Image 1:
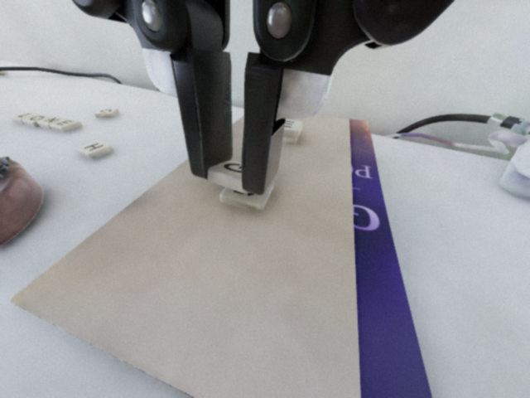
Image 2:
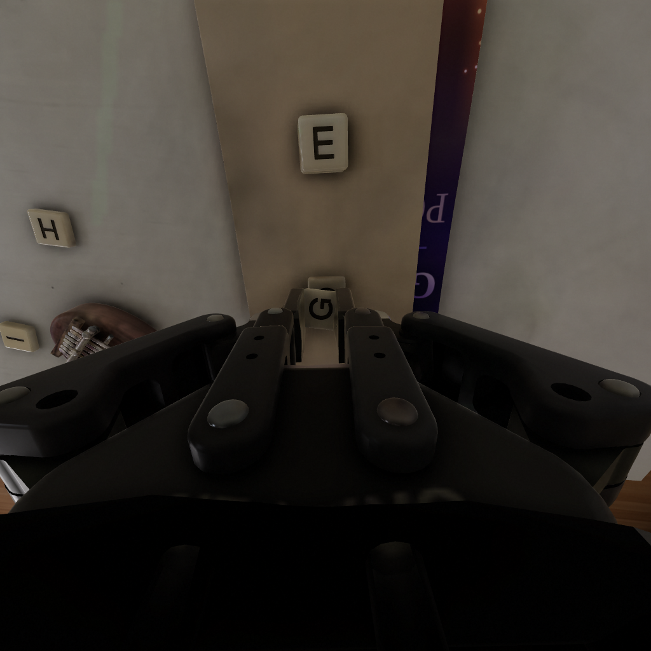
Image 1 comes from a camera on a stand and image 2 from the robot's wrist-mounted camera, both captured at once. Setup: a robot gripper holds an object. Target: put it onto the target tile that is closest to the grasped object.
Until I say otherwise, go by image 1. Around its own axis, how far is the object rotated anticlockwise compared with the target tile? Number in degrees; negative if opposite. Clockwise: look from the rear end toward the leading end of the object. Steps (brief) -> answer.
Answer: Across its leading end, its midline runs from (217, 173) to (257, 187)
Matched to the target tile, that would run from (215, 174) to (258, 186)
So it's rolled about 8° clockwise
Final answer: -8
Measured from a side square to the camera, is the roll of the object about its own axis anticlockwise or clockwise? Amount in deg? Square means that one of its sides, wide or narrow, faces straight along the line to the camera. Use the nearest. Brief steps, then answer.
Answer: Across its leading end, its midline runs from (217, 173) to (257, 187)
Square to the camera, that would run from (212, 177) to (259, 183)
So it's rolled about 31° clockwise
Final answer: 31 degrees clockwise
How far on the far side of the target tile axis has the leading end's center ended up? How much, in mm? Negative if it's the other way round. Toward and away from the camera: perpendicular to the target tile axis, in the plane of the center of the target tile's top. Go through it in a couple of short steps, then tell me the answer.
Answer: Image 1: leading end at (236, 180), target tile at (248, 186)
Image 2: leading end at (321, 309), target tile at (326, 296)
Let g be the gap along the axis, d the offset away from image 1's camera, and s the offset to the right in image 1
s ≈ -4.6 mm
In image 1 it looks 2.8 mm out along the axis: 0.78 g + 0.62 d + 0.02 s = 2.8
In image 2 it looks 6.4 mm out along the axis: 0.36 g - 0.81 d - 0.46 s = 6.4
Solving: g = 5.8 mm, d = -2.7 mm
Final answer: -2.7
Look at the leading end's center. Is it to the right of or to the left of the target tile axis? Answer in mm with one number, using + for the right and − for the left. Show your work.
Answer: Leading end at (236, 180), target tile at (248, 186)
Gap along the axis ≈ 5.9 mm
Pushed straight on, it lands at (237, 191)
Its miss has a component of 10.7 px to the left
Scale that way ≈ 2.3 px/mm
Offset = 10.7 / 2.3 = 4.7 mm
Final answer: -4.7
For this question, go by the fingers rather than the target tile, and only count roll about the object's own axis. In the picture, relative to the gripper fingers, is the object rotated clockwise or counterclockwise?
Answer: It's rotated clockwise.
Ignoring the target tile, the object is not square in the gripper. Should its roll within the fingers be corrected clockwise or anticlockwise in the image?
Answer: Anticlockwise
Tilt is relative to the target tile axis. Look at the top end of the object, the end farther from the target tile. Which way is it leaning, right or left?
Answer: Right
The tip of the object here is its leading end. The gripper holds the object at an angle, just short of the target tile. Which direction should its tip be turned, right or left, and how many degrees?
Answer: Right, 9 degrees
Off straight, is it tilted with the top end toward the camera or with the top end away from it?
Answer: Top away
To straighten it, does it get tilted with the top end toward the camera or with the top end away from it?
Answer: Top toward
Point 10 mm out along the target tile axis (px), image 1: (247, 167)
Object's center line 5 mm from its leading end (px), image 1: (238, 168)
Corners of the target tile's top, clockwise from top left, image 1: (237, 170), (275, 179), (261, 206), (217, 195)
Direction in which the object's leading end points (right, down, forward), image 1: [-0.17, 0.90, 0.41]
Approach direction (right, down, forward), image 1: [-0.04, 0.74, 0.67]
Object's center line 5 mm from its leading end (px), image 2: (321, 309)
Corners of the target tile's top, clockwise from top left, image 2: (307, 278), (345, 277), (345, 313), (309, 313)
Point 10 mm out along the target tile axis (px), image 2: (326, 303)
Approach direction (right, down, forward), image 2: [0.02, -0.45, 0.89]
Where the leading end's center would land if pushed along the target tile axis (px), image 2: (321, 304)
